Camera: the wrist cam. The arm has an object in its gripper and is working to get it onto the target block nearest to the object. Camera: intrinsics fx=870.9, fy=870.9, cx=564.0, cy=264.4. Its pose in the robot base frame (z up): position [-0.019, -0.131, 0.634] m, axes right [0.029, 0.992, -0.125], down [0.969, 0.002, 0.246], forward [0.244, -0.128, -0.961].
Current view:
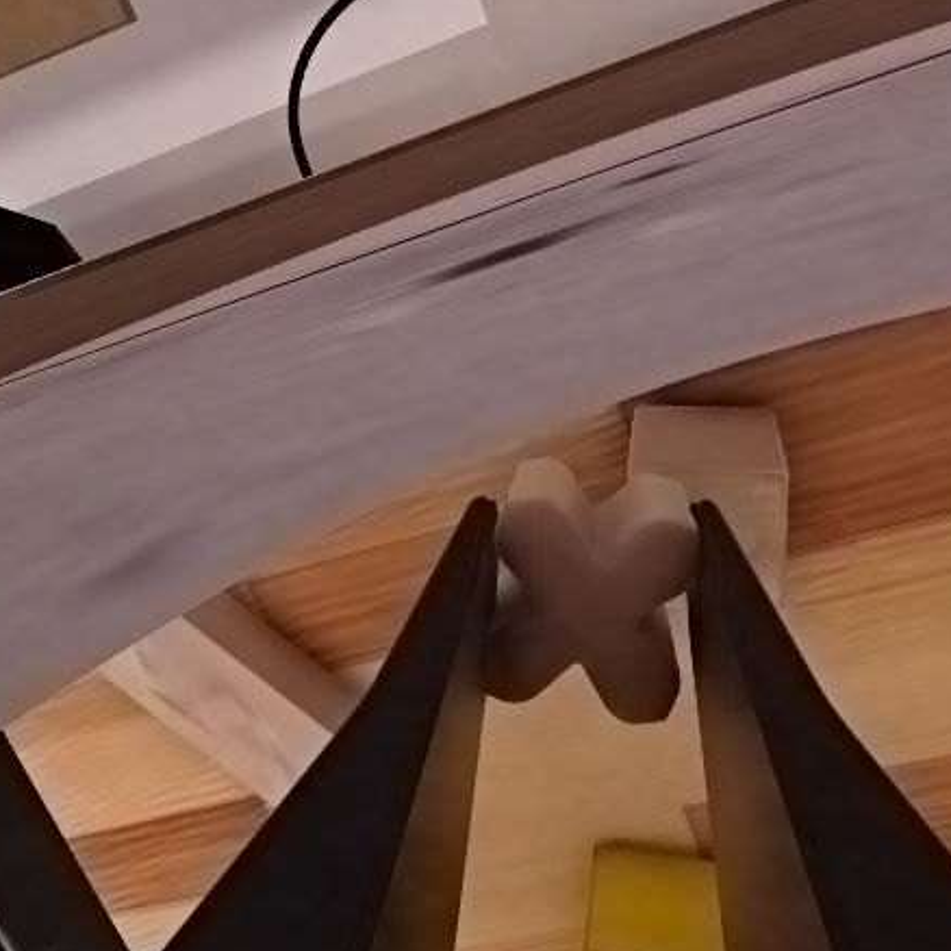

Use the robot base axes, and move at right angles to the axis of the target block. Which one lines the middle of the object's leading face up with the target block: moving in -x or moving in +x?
+x
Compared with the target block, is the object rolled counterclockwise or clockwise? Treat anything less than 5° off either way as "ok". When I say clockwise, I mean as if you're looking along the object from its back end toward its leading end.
clockwise
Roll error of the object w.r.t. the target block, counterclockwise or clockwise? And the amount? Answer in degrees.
clockwise, 9°
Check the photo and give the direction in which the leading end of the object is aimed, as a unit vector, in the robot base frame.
[0.26, -0.09, -0.96]
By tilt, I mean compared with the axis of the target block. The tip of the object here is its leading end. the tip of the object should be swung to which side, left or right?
right
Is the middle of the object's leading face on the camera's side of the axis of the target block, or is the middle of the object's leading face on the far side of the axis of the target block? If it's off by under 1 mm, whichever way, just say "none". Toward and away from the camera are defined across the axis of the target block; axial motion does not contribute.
camera's side
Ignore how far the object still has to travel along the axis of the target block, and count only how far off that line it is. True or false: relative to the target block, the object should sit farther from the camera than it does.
True
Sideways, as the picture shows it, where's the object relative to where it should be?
Too far left
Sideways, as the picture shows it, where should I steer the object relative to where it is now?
Further right
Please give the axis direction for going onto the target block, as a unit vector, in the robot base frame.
[0.00, 0.00, -1.00]
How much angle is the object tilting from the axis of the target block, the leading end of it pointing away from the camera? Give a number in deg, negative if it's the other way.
15
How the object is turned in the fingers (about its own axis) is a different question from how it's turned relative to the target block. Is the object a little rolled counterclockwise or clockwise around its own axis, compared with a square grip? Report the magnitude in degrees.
clockwise, 8°
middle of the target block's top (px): [706, 542]
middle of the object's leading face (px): [588, 549]
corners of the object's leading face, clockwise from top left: [515, 451], [687, 478], [661, 648], [490, 620]
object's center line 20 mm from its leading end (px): [587, 599]
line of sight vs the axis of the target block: 32°
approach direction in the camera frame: [0.12, -0.25, 0.96]
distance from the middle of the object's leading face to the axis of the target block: 27.1 mm
